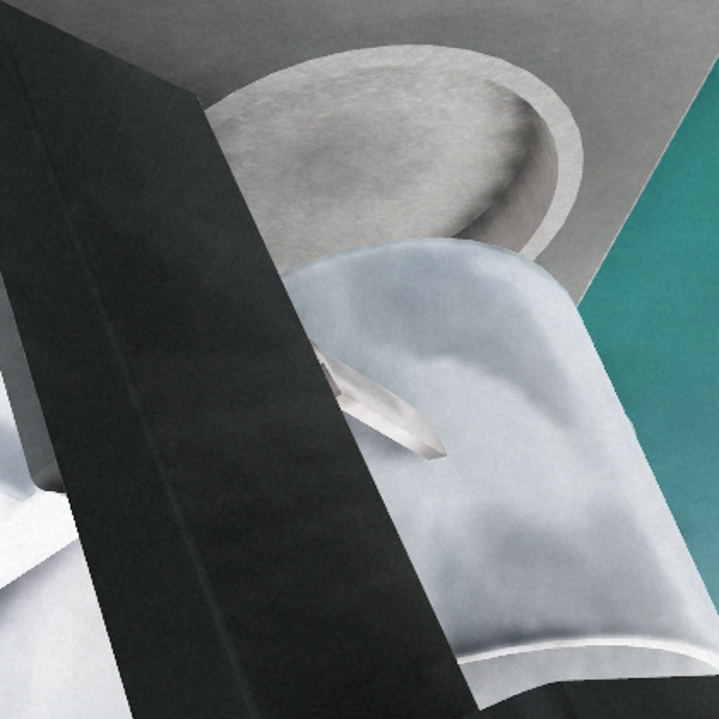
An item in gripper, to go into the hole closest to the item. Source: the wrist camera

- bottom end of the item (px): x=371, y=364
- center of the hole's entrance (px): x=351, y=217
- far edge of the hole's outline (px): x=384, y=329
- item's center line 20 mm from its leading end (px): x=410, y=493
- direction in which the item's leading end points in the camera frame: [-0.12, -0.72, 0.68]
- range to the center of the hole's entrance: 21.3 cm
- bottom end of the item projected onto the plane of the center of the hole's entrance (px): x=333, y=238

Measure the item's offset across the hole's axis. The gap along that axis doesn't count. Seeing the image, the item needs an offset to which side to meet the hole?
The right

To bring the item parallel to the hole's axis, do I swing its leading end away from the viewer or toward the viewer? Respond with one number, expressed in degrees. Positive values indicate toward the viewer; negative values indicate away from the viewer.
1

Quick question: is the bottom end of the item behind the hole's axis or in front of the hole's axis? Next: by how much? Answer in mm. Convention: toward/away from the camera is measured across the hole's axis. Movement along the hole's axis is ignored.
behind, 3.6 mm
